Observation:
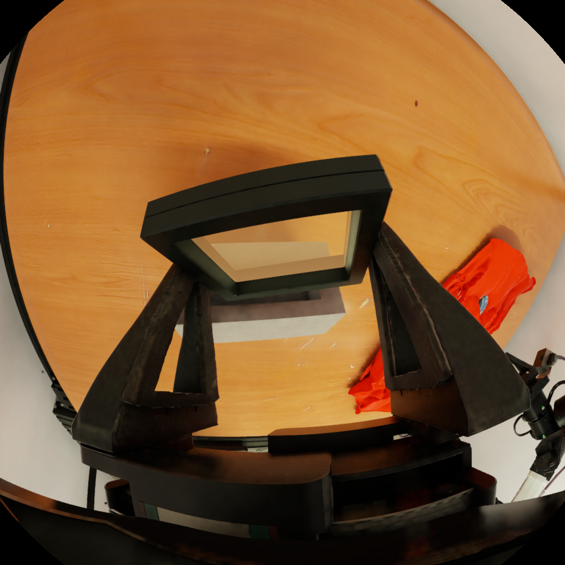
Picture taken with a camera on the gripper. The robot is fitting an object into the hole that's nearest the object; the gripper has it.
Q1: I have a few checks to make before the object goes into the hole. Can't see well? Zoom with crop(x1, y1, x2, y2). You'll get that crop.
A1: crop(150, 90, 500, 440)
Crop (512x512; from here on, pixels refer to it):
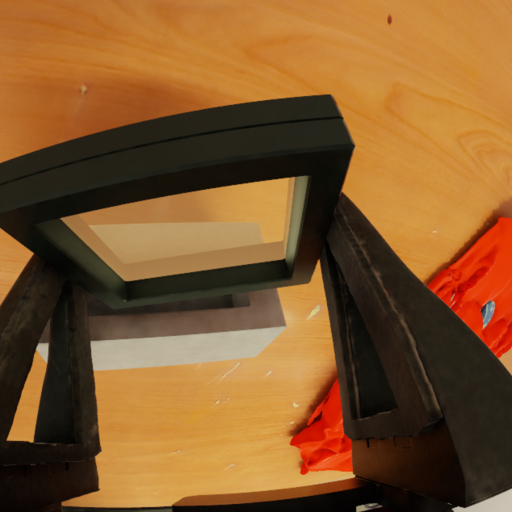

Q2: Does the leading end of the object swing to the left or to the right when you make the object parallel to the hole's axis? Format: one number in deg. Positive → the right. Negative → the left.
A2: -16.8

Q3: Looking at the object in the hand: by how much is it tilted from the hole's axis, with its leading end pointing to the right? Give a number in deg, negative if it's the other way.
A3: 16.8

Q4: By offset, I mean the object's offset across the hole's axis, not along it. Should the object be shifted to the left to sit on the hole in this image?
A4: Yes

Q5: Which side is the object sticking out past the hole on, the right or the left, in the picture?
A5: right

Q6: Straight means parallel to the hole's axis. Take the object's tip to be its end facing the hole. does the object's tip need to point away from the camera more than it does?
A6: no

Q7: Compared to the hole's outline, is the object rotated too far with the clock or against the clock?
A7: with

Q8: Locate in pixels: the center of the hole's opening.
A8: (159, 294)

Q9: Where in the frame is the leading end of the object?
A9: (206, 279)

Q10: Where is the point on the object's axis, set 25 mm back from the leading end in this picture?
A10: (193, 249)

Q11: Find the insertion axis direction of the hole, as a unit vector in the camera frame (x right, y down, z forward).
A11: [-0.16, 0.48, 0.86]

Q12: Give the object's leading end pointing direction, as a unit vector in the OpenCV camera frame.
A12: [0.18, 0.33, 0.93]

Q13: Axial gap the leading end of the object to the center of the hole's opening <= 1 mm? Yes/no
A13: No

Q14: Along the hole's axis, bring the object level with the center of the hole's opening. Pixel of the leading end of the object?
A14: (197, 301)

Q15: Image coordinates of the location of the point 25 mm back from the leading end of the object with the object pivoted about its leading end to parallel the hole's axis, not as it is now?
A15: (223, 236)
